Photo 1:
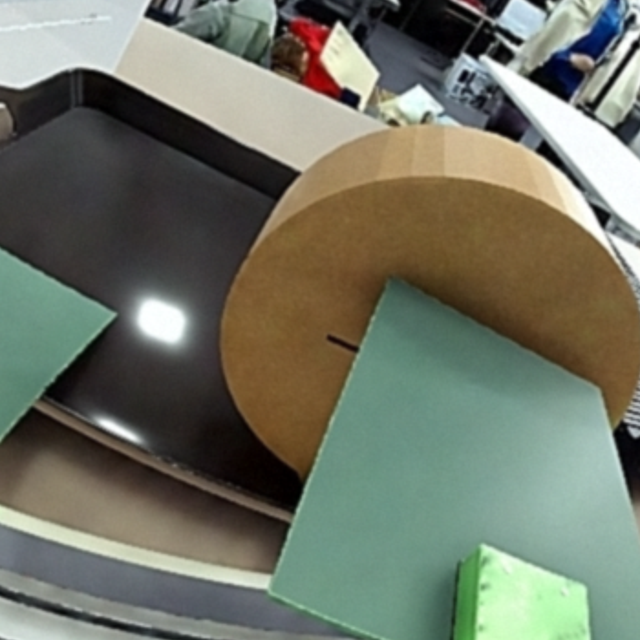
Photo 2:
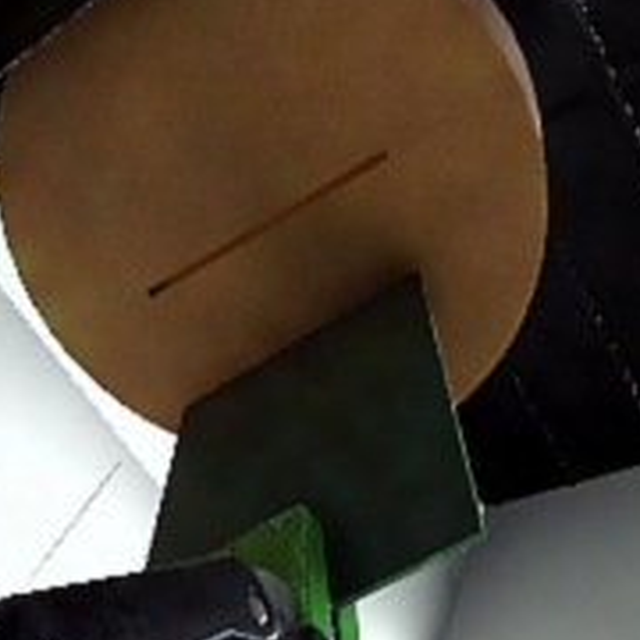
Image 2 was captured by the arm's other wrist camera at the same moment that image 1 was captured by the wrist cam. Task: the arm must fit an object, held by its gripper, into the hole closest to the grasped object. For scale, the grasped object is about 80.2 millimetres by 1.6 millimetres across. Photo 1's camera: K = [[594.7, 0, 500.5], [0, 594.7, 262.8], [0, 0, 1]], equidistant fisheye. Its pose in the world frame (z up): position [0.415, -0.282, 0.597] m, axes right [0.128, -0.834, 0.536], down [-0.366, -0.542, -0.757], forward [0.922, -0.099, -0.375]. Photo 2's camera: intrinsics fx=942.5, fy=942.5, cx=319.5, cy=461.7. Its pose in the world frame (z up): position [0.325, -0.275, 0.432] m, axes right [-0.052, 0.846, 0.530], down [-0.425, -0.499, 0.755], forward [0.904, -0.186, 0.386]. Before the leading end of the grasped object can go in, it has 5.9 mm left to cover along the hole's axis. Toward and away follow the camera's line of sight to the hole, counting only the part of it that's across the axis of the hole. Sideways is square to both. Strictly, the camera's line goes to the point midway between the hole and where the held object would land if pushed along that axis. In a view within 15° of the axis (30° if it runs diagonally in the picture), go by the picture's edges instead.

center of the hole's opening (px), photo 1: [432, 382]
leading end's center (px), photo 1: [499, 336]
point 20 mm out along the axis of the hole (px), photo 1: [432, 422]
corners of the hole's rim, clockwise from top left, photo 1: [328, 334], [528, 418], [525, 422], [325, 339]
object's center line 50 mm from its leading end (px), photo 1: [500, 430]
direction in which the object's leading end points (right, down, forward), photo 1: [-0.01, -0.36, 0.93]
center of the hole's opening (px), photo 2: [260, 228]
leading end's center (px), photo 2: [297, 342]
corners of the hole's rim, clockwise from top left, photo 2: [146, 291], [384, 148], [389, 157], [151, 298]
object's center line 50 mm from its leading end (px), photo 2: [293, 431]
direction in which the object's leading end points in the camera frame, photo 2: [0.00, -0.54, 0.84]
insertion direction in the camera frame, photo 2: [0.17, -0.54, 0.83]
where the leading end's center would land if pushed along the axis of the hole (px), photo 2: [301, 333]
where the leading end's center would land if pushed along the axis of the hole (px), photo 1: [497, 326]
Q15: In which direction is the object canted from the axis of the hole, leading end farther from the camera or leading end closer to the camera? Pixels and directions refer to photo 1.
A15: farther
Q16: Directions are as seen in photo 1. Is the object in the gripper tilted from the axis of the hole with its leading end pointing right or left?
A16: right
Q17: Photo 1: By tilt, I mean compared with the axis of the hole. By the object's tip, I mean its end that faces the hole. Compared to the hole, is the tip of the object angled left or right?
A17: Right.
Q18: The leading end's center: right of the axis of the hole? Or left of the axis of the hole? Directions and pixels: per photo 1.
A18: right
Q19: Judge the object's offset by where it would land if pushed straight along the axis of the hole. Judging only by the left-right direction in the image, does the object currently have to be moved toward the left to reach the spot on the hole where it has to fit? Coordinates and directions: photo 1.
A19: Yes
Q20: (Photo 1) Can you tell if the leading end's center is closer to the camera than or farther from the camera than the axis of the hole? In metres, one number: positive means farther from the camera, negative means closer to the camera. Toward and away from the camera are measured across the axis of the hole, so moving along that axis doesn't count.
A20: -0.0229
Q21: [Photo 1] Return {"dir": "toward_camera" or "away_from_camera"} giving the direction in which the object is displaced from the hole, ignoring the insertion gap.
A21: {"dir": "toward_camera"}
